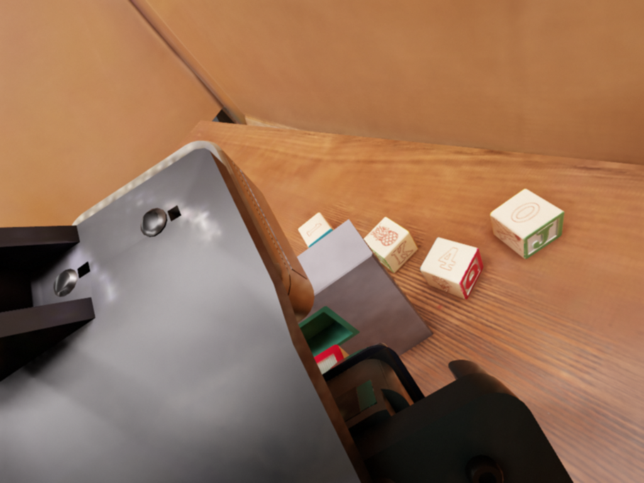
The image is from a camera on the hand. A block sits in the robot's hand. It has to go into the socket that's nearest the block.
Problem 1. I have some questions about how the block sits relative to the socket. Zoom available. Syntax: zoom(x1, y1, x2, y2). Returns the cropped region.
zoom(240, 270, 390, 420)
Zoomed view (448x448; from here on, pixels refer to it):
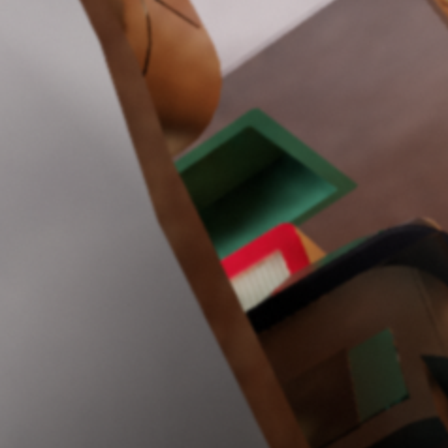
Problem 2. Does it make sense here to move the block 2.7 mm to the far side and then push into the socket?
No. Tilt the block's tail end 3° to the far side, pivoting on its leading end. Twist it 4° counterclockwise, as seen from its tail end. Then make that move, and push it straight in.
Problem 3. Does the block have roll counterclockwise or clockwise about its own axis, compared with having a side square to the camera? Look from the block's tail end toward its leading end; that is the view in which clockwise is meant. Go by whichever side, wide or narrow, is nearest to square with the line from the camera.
Counterclockwise
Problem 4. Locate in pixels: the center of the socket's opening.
[220, 211]
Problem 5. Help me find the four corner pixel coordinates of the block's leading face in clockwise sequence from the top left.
[135, 311], [288, 216], [358, 278], [223, 361]
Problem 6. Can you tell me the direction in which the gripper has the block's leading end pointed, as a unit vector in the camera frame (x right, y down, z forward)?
[-0.32, -0.59, 0.74]
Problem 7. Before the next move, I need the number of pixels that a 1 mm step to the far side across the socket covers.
2.7
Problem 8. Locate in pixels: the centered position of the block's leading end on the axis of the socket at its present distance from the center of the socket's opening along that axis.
[255, 301]
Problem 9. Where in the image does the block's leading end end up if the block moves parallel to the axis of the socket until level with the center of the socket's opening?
[219, 204]
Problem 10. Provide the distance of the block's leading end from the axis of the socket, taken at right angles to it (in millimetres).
2.7
